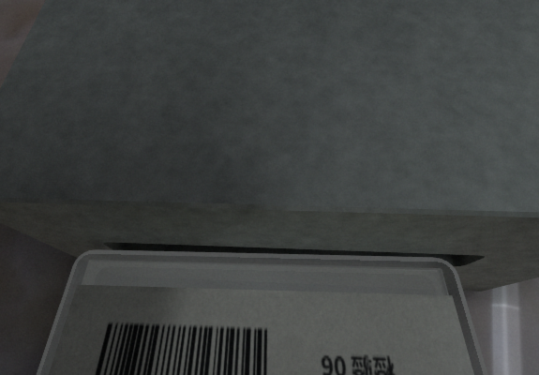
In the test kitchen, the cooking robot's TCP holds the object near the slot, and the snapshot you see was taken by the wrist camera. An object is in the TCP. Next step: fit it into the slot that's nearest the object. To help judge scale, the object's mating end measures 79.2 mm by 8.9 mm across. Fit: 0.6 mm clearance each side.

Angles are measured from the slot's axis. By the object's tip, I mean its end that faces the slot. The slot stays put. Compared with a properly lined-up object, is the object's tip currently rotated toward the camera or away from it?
The tip is rotated 5° away from the camera.
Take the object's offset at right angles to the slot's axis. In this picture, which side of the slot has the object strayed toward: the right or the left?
It has strayed toward the left.
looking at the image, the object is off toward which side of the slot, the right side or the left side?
the left side
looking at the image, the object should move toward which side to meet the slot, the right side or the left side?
the right side
